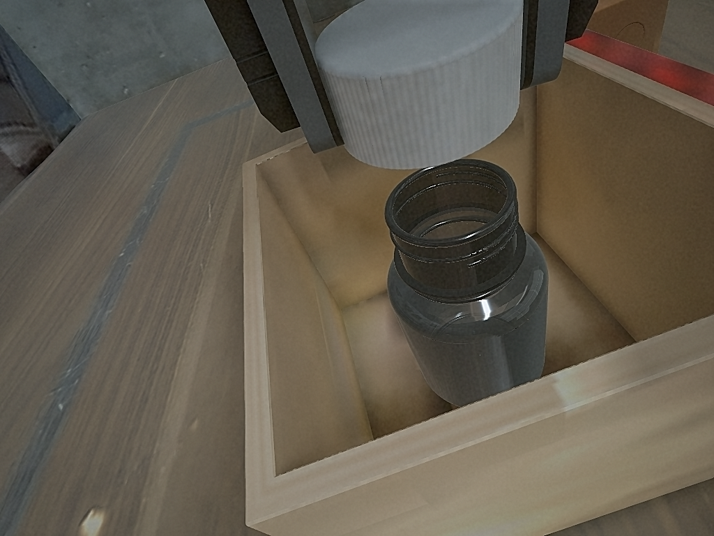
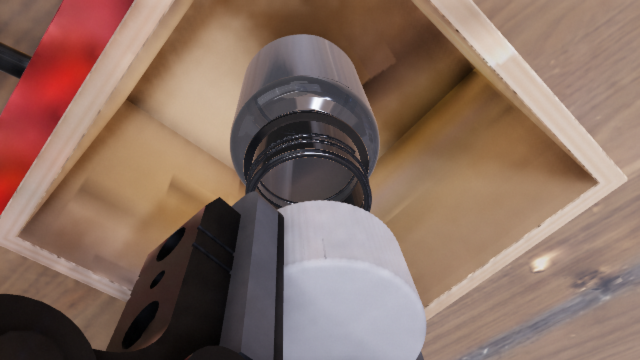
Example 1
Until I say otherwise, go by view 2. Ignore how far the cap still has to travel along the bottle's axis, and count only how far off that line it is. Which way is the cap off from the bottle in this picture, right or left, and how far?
Right, 0.7 mm
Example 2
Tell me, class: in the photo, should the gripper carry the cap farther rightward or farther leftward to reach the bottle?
It should carry it farther leftward.
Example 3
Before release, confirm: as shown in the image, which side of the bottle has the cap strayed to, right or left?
Right
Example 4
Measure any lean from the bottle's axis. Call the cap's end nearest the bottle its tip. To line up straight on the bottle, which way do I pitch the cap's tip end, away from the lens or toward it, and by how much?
Toward the lens, 5°
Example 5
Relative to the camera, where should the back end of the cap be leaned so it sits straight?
Away from the camera
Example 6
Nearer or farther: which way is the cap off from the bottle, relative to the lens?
Farther
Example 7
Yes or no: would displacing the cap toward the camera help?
Yes
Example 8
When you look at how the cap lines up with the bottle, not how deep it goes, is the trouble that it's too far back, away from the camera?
Yes
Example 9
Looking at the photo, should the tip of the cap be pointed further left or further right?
It should be pointed further right.
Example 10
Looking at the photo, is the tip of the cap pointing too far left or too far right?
It's pointing too far left.
